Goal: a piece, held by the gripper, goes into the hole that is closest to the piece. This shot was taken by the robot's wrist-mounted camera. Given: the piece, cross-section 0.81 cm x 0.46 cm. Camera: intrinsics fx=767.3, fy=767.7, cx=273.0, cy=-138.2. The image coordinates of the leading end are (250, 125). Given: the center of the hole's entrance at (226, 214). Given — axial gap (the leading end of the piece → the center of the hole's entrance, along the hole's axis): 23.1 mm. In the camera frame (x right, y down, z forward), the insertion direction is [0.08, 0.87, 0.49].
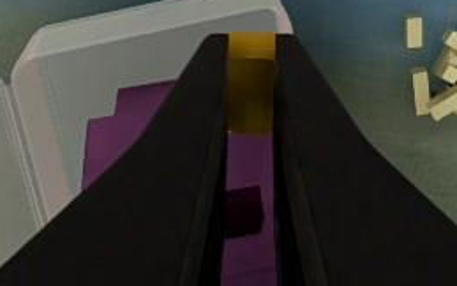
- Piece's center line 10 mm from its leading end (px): (251, 75)
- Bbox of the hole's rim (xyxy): [188, 184, 263, 243]
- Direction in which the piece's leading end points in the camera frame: [-0.03, 0.88, 0.48]
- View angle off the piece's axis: 42°
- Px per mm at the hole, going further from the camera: 5.2
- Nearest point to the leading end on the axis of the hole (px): (210, 117)
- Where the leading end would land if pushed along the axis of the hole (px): (263, 222)
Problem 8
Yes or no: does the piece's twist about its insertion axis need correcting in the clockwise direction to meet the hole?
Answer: No
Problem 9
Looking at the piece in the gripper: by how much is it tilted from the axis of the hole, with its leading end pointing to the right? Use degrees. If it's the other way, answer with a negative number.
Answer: -6
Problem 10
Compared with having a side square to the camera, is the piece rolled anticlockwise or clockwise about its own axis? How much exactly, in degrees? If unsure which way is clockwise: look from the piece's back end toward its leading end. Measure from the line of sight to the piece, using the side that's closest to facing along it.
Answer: 1° clockwise
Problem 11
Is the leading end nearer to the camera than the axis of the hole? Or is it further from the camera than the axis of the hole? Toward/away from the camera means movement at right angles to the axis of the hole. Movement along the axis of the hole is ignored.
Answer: Nearer
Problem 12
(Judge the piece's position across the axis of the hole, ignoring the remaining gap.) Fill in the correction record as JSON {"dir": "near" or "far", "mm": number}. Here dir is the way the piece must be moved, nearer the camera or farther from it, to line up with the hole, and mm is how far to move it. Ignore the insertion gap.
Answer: {"dir": "far", "mm": 3.0}
